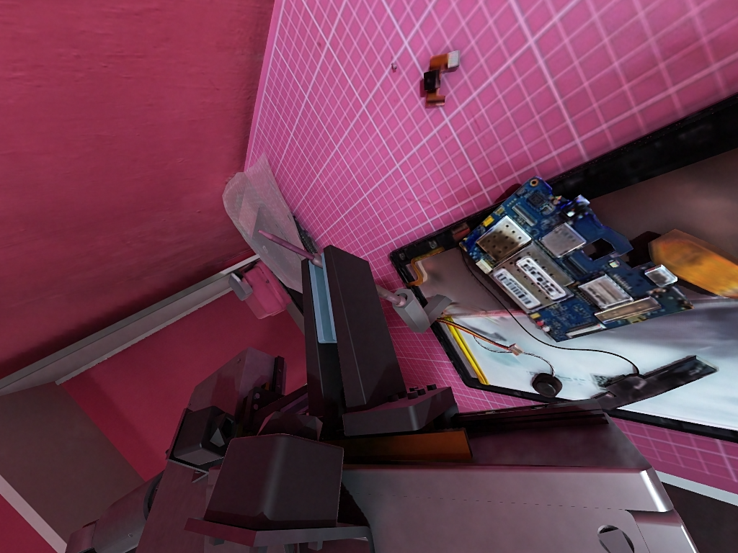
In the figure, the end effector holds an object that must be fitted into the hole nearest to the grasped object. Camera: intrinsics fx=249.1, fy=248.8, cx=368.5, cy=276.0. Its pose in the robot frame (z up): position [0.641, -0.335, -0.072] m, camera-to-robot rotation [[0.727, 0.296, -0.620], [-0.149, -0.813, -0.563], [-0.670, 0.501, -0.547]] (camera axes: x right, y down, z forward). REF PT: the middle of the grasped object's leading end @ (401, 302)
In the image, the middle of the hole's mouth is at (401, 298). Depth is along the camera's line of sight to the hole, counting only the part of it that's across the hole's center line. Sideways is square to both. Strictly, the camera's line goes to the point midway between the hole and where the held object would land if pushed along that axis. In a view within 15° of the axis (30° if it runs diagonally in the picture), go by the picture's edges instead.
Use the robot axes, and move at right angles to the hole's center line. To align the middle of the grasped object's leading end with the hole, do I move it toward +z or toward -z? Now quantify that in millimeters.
-z, 4 mm

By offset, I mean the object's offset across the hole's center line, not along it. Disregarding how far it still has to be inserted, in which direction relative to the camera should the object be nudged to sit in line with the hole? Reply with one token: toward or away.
away

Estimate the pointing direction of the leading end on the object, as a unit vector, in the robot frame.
[0.04, -0.77, -0.64]

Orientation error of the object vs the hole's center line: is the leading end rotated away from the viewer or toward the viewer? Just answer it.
away

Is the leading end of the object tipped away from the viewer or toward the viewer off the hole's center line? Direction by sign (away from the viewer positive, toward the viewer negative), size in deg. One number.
7

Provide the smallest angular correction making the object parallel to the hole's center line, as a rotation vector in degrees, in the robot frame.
[-16, -1, 0]

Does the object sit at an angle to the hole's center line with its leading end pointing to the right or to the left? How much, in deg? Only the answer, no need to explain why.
right, 14°

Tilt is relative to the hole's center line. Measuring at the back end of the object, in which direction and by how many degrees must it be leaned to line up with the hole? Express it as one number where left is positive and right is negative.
-14°

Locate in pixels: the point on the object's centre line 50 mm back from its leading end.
(357, 280)

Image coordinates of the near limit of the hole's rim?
(404, 302)

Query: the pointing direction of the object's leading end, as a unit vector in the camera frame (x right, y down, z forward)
[0.57, 0.31, 0.76]

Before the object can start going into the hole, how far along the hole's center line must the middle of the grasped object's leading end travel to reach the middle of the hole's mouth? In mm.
3 mm

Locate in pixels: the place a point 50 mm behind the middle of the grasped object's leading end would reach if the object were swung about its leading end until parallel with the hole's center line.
(369, 259)

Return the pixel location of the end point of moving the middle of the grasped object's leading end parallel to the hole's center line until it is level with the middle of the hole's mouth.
(402, 304)
